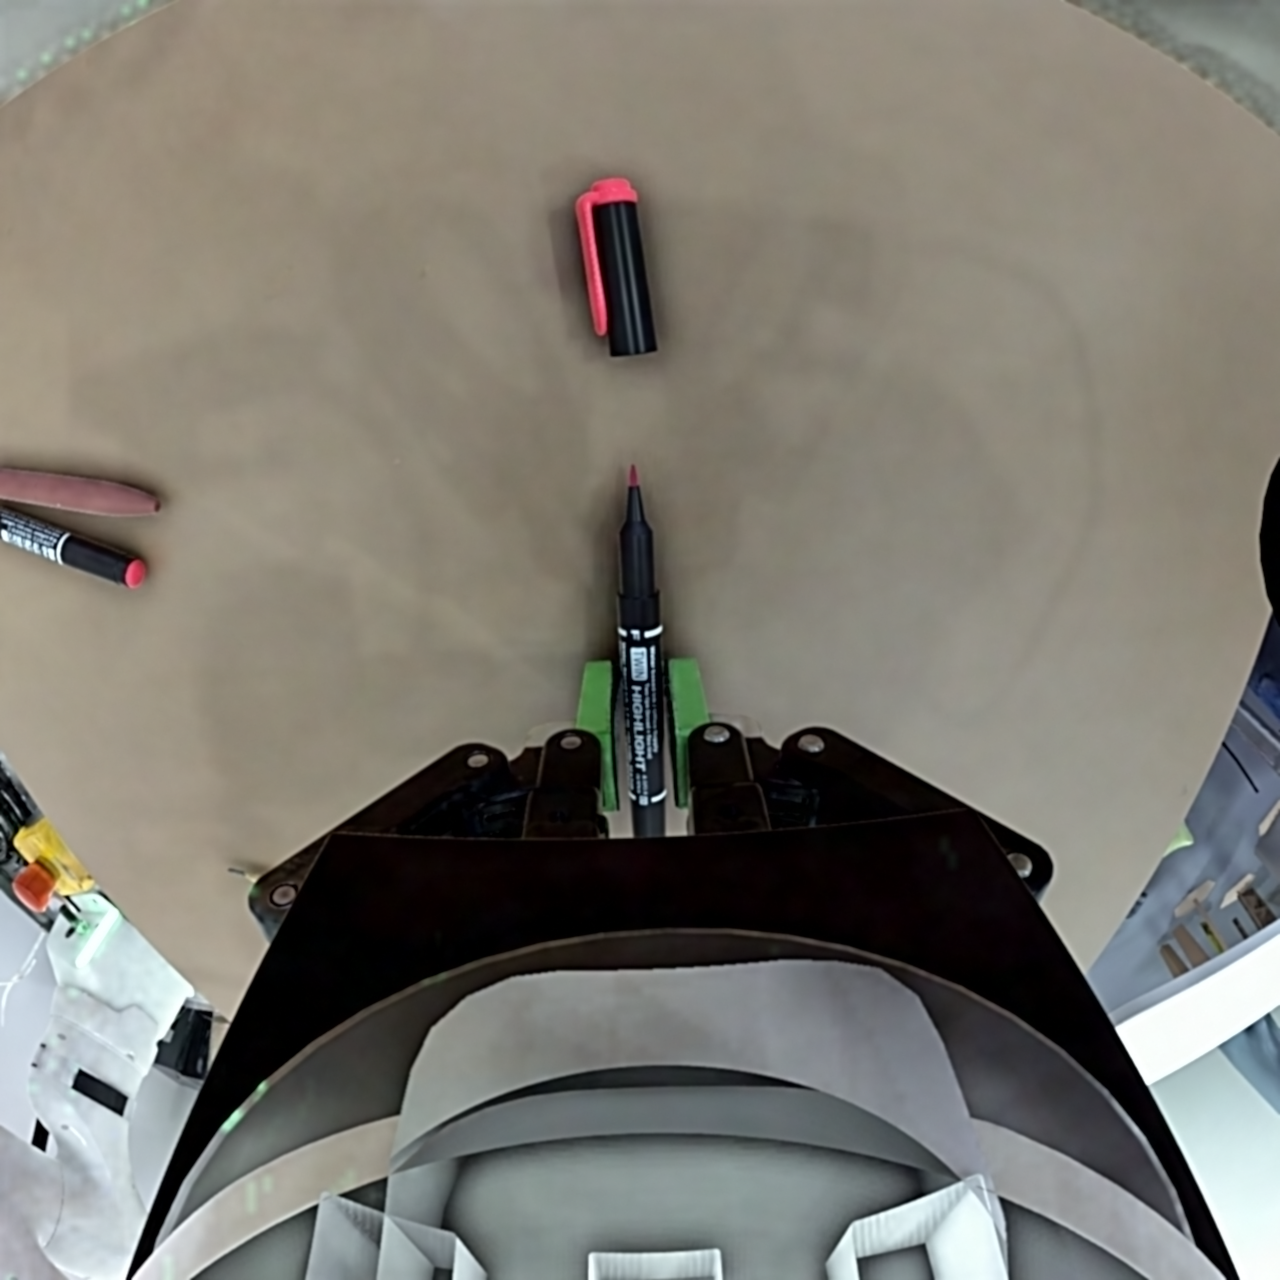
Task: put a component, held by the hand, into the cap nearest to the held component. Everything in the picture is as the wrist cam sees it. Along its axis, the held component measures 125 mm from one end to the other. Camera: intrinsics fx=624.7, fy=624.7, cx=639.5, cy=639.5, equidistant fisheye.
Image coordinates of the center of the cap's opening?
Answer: (634, 353)
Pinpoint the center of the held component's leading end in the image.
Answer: (632, 464)
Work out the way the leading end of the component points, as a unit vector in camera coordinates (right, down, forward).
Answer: [-0.04, -0.92, -0.38]
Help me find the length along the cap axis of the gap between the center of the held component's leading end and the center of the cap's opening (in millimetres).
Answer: 25.9 mm
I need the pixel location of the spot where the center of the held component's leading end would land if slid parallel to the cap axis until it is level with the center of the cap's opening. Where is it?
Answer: (617, 355)
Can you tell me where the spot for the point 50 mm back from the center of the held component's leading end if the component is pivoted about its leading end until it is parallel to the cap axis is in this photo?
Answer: (657, 647)
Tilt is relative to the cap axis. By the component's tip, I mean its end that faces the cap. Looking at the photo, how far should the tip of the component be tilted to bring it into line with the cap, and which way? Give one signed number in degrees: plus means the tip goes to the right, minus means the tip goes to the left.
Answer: -5°
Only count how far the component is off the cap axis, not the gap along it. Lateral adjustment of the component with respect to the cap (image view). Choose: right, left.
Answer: Right
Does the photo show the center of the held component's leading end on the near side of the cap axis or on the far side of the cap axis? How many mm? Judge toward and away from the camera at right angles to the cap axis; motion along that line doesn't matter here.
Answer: Can't tell exactly from this view: probably between 9.0 mm to the near side and 6.0 mm to the far side. I'd look again from closer, or from another side.
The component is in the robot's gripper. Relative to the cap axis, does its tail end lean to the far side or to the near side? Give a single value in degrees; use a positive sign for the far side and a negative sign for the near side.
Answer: -7
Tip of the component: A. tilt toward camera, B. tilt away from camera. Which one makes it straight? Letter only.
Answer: A
